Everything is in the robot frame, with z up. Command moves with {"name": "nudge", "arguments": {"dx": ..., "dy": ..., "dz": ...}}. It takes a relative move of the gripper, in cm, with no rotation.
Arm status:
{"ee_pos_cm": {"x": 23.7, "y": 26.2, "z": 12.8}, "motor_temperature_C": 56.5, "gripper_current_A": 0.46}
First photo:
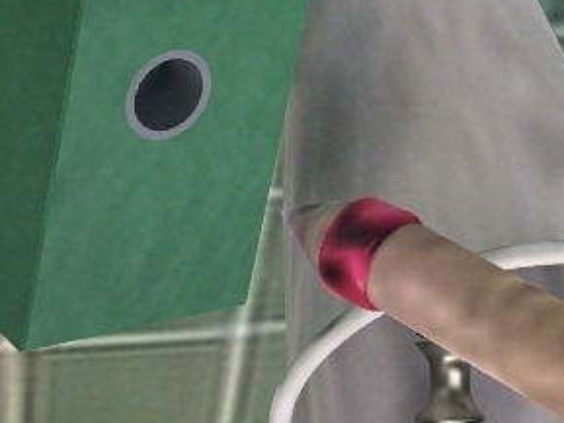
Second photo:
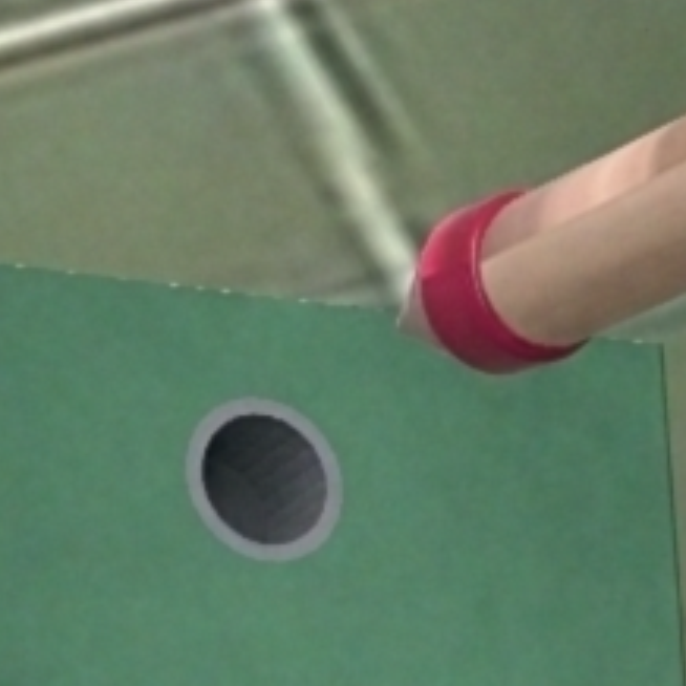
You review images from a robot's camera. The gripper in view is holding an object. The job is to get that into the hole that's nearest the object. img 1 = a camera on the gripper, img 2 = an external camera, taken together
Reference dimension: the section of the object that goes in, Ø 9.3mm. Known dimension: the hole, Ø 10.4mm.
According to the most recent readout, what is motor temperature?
56.5 C
